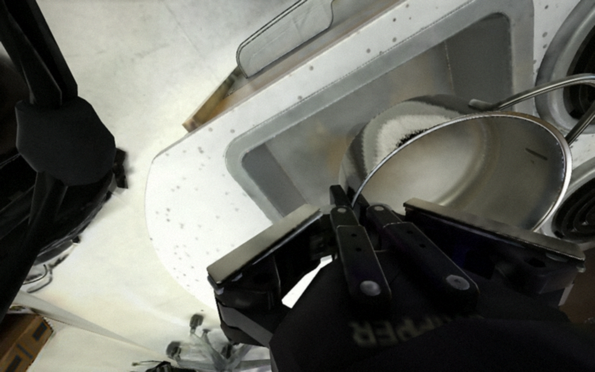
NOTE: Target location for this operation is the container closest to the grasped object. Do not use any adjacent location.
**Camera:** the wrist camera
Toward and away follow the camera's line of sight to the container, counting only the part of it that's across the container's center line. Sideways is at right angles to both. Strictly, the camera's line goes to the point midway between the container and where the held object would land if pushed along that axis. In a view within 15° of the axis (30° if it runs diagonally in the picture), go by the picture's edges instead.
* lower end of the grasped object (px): (408, 166)
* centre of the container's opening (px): (383, 168)
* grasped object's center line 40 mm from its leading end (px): (433, 196)
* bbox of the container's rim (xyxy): [234, 3, 515, 257]
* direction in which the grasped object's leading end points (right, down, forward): [-0.04, -0.57, 0.82]
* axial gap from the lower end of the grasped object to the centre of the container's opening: 26.8 mm
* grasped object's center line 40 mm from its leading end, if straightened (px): (433, 196)
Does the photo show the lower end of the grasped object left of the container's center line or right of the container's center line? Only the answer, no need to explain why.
right
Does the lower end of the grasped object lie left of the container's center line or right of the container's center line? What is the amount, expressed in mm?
right, 17.0 mm
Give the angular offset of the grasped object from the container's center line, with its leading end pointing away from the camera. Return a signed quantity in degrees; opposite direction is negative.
1
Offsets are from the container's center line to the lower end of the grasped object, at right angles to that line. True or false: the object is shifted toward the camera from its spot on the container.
True
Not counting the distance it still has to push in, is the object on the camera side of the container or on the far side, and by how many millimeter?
On the camera side, 7.6 mm.
